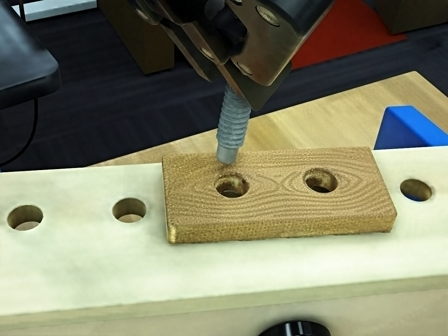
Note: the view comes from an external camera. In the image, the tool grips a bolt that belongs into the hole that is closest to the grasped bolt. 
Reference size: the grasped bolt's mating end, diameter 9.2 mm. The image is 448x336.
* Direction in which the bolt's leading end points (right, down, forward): [-0.17, 0.81, 0.57]
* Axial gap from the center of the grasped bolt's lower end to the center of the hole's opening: 5 mm
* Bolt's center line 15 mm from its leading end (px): [232, 127]
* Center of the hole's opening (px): [231, 184]
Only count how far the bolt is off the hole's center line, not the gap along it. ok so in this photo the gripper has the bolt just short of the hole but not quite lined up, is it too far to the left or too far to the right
too far to the left
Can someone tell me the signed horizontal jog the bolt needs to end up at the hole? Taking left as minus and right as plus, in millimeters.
+3 mm
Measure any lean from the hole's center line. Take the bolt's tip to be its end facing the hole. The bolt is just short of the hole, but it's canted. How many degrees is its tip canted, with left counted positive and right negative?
+6°
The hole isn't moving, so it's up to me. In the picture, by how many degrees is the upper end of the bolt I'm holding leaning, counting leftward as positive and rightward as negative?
-6°
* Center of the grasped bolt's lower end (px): [225, 158]
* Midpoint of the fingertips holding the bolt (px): [245, 71]
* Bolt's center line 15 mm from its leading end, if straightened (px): [228, 130]
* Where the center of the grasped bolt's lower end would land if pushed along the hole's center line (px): [225, 167]
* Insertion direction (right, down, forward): [-0.06, 0.72, 0.69]
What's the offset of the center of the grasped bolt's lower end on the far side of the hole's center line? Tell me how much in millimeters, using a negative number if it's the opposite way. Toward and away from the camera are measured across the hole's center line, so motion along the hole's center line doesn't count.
+10
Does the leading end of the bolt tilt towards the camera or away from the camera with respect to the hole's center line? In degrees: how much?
9 degrees towards
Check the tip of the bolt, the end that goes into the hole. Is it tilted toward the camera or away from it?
Toward the camera
